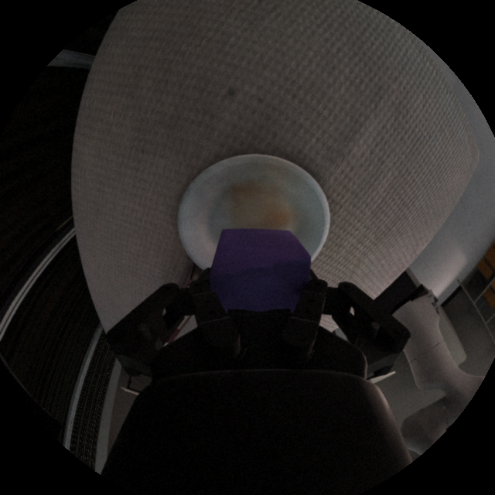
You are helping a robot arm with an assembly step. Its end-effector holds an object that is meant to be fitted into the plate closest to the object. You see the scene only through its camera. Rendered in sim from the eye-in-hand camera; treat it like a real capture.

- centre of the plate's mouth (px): (252, 235)
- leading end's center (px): (255, 259)
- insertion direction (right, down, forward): [-0.01, -0.61, 0.79]
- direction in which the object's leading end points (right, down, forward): [0.01, -0.52, 0.85]
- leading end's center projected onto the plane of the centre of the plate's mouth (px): (254, 242)
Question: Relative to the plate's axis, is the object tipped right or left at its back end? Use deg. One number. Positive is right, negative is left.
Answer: -0.6
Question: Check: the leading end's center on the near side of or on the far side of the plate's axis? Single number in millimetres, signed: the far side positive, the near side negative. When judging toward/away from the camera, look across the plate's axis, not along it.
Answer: 10
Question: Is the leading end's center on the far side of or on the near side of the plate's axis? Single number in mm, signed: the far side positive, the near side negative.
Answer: 10
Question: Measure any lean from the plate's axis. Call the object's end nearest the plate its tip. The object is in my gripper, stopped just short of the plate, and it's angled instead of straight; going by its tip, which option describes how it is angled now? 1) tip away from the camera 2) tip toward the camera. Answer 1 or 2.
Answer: 1
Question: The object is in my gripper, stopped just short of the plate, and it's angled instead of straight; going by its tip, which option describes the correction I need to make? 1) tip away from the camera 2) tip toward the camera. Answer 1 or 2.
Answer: 2
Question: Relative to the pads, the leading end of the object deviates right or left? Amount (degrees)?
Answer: 1.4° left
